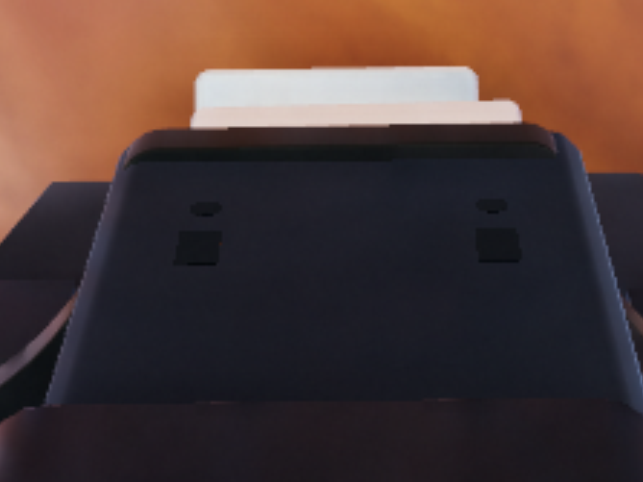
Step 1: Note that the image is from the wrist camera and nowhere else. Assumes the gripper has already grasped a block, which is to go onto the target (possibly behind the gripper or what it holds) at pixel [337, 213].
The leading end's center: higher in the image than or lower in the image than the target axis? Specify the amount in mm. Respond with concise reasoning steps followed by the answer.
Leading end at [359, 244], target at [337, 213]
Gap along the axis ≈ 11.4 mm
Pushed straight on, it lands at [360, 238]
Its miss has a component of 25.0 px down in the image
Scale that way ≈ 9.83 px/mm
Offset = 25.0 / 9.83 = 2.5 mm
Answer: 2.5 mm lower
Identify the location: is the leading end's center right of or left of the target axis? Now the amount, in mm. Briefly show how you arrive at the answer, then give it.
Leading end at [359, 244], target at [337, 213]
Gap along the axis ≈ 11.4 mm
Pushed straight on, it lands at [360, 238]
Its miss has a component of 23.0 px right
Scale that way ≈ 9.69 px/mm
Offset = 23.0 / 9.69 = 2.4 mm
Answer: 2.4 mm right
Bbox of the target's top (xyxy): [192, 65, 483, 365]
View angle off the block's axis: 24°
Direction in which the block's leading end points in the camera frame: [-0.02, -0.24, 0.97]
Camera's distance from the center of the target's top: 20.9 cm
